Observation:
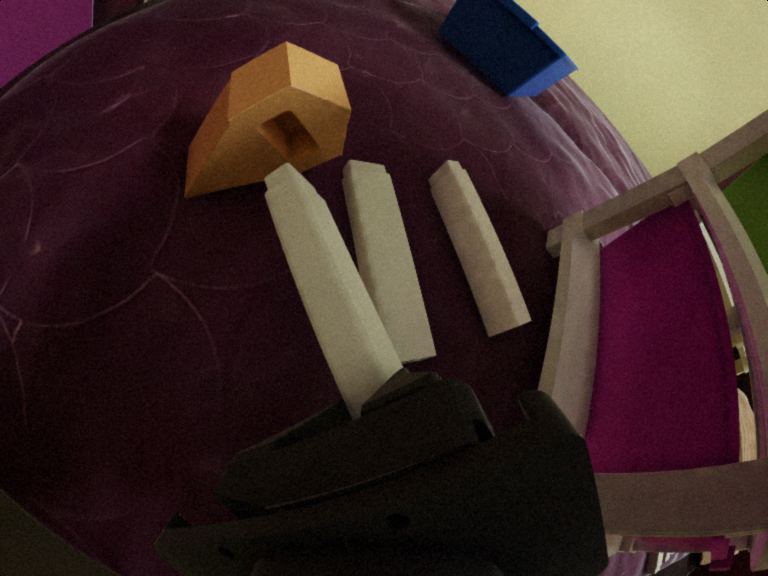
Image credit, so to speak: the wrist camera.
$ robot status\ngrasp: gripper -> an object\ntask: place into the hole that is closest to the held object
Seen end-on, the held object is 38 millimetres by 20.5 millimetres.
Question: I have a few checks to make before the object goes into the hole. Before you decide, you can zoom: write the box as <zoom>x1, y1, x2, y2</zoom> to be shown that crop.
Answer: <zoom>20, 60, 460, 500</zoom>
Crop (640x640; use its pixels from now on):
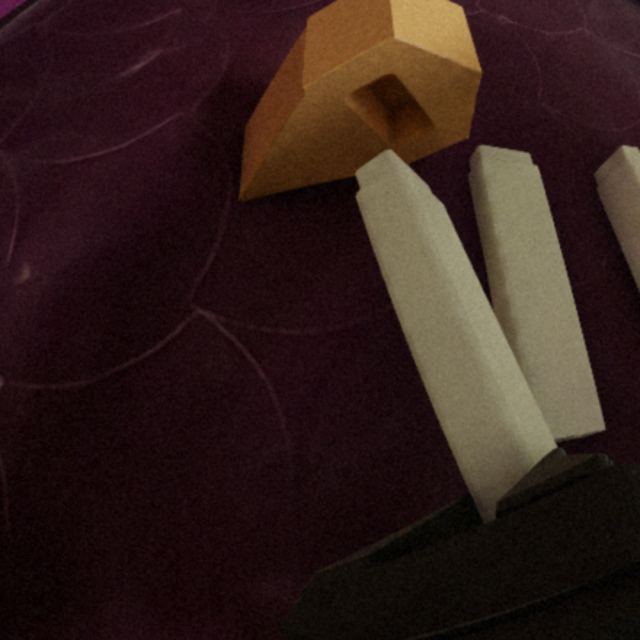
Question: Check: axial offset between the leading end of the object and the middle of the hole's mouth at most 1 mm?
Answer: no
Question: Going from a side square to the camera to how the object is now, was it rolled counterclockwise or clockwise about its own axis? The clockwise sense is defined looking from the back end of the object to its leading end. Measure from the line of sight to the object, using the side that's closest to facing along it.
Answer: counterclockwise
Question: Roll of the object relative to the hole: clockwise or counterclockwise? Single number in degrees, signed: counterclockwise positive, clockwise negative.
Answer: 0
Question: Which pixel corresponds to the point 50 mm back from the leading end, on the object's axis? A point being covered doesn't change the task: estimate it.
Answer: [437, 287]
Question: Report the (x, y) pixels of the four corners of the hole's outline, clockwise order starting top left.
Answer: [341, 98], [392, 70], [438, 129], [393, 150]
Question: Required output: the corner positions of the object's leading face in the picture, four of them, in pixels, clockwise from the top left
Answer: [353, 172], [389, 147], [431, 188], [398, 209]
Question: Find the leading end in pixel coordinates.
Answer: [394, 181]
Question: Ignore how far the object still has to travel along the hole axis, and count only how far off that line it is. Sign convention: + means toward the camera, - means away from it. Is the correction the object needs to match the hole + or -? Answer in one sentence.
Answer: The correction is +.
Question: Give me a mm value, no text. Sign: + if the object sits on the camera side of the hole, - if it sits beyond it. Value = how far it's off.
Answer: -11
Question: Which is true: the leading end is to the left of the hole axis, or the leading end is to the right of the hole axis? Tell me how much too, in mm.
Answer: left, 3 mm
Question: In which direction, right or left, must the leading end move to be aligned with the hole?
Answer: right
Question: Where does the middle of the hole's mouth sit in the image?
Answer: [392, 113]
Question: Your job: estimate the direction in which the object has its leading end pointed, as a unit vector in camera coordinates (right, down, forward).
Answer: [-0.42, -0.86, 0.29]
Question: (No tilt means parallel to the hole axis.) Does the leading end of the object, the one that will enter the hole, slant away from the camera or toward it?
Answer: away
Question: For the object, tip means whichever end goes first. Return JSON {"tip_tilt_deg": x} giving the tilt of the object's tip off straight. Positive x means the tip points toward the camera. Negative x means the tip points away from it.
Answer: {"tip_tilt_deg": -4}
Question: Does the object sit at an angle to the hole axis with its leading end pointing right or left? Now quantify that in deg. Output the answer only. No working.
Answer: left, 10°
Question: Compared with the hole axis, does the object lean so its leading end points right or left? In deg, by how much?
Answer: left, 10°
